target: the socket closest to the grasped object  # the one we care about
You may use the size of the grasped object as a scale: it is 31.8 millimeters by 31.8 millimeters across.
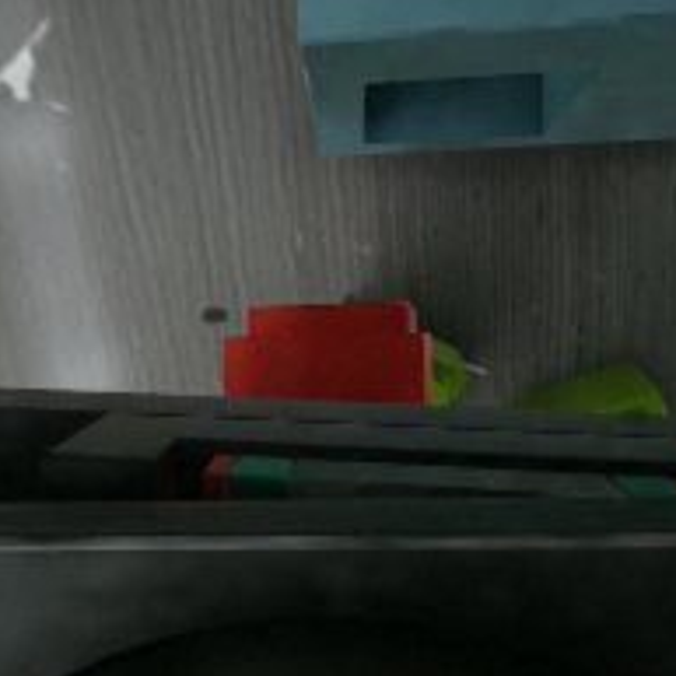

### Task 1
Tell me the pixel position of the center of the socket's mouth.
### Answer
(464, 112)
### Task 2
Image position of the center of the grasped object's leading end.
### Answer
(335, 307)
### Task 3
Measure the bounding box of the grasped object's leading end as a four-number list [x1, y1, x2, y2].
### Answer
[241, 299, 416, 313]
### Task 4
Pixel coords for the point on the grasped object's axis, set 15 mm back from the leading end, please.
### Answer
(337, 392)
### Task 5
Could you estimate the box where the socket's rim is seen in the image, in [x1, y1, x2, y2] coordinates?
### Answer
[363, 68, 602, 144]
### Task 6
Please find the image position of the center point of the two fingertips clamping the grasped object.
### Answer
(337, 483)
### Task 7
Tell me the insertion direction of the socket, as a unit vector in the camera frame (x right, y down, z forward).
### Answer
[-0.02, -1.00, -0.05]
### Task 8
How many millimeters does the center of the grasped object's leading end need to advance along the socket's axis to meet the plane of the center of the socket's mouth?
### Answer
32.7 mm
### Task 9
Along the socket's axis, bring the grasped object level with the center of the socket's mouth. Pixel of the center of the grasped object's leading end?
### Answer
(332, 118)
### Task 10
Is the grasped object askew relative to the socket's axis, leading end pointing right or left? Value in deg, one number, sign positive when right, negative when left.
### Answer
-1
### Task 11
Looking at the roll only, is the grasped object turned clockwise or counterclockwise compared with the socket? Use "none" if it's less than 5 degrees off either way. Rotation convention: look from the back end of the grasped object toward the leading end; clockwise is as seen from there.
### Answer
counterclockwise
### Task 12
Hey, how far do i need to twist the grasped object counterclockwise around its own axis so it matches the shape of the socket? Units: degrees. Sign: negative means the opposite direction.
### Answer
-8
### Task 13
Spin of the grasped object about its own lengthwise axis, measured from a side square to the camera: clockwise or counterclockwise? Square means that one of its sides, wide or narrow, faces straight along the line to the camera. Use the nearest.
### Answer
counterclockwise
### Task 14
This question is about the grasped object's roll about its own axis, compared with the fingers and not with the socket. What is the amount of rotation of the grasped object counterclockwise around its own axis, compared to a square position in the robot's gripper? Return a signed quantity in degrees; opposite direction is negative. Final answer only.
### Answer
+9
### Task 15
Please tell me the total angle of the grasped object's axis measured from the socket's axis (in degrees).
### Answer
1 degree
